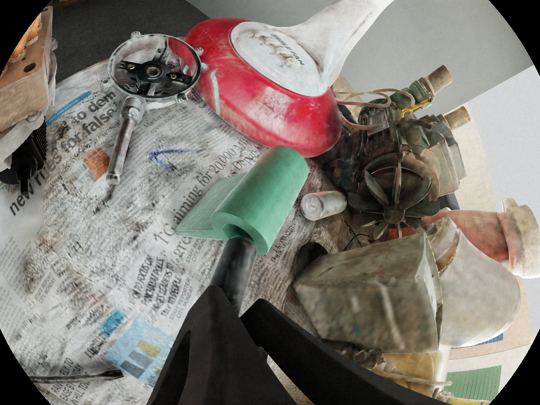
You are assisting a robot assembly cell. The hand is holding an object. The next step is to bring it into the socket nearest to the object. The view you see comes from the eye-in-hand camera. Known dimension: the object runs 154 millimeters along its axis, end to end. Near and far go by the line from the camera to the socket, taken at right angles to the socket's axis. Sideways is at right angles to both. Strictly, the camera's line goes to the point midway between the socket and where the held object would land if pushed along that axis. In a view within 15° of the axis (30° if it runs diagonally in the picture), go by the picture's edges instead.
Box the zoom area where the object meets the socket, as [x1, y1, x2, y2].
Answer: [220, 190, 330, 300]
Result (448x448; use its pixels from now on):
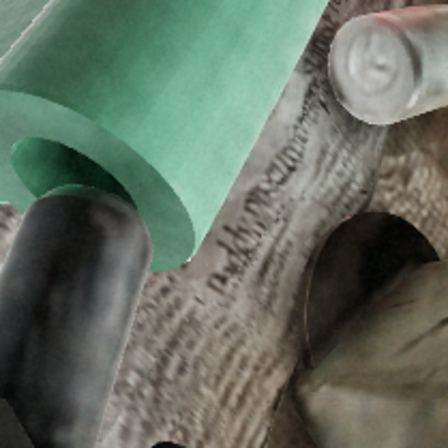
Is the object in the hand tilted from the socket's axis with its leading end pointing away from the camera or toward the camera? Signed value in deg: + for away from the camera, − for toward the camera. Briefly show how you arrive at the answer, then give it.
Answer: If it were straight, the object would be seen about 65° from end-on
It's seen about 58° from end-on
Its tail end leans 65 - 58 = 7° toward the camera, so its leading end points away from the camera
So: 7
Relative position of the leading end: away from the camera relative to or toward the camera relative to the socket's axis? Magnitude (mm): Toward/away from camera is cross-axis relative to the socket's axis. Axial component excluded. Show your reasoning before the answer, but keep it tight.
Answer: Leading end at (94,216), socket at (73,189)
Gap along the axis ≈ 3.5 mm
Pushed straight in, it lands at (112,189)
Its miss has a component of 21.4 px toward the camera
Scale that way ≈ 4.39 px/mm
Offset = 21.4 / 4.39 = 4.9 mm
So: toward, 4.9 mm
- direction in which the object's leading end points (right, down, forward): [0.21, -0.68, 0.71]
